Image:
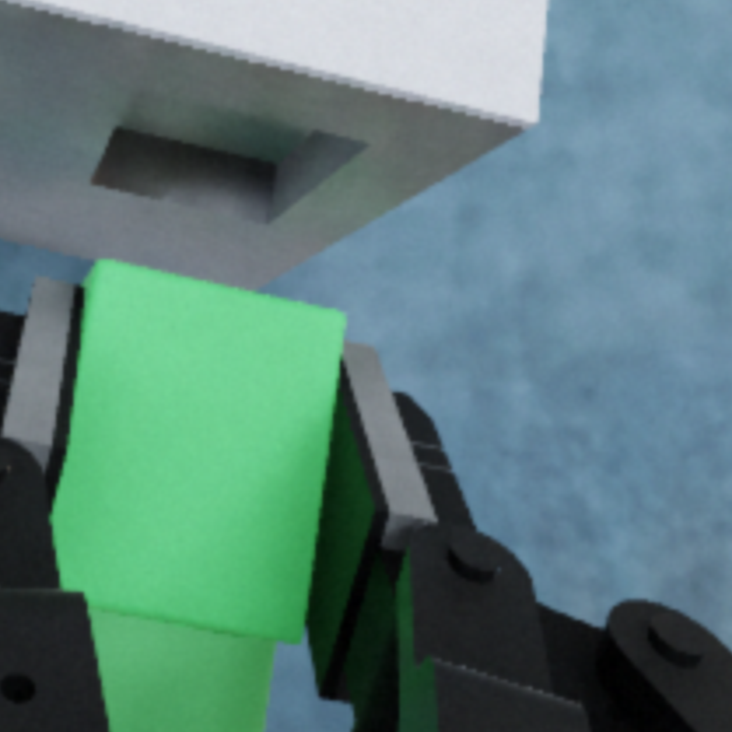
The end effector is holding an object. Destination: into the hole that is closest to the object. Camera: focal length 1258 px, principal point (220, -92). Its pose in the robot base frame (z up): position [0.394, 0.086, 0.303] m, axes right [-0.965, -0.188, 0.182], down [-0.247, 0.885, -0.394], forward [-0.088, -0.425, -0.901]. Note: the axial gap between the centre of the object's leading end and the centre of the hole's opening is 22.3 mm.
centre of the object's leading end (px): (182, 312)
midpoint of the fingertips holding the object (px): (186, 404)
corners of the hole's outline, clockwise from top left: (132, 85), (372, 143), (267, 225), (89, 183)
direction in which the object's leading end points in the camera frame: [0.18, -0.88, 0.43]
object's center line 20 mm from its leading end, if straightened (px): (152, 463)
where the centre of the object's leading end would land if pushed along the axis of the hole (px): (212, 159)
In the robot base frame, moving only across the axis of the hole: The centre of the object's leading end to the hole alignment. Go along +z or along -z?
-z
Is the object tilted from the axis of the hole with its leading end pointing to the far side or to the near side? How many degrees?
0°
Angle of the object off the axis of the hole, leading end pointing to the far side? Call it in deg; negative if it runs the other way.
0
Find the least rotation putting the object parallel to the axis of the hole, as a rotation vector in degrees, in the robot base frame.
[0, 0, 0]
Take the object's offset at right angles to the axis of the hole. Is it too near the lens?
Yes
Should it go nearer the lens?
No
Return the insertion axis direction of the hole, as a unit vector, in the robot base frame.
[0.00, -1.00, 0.00]
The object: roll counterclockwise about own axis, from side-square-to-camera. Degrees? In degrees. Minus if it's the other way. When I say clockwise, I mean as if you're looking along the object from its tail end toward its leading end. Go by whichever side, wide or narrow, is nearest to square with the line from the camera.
-8
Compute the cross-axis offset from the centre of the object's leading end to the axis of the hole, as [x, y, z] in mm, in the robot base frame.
[-0.5, 0.0, -4.4]
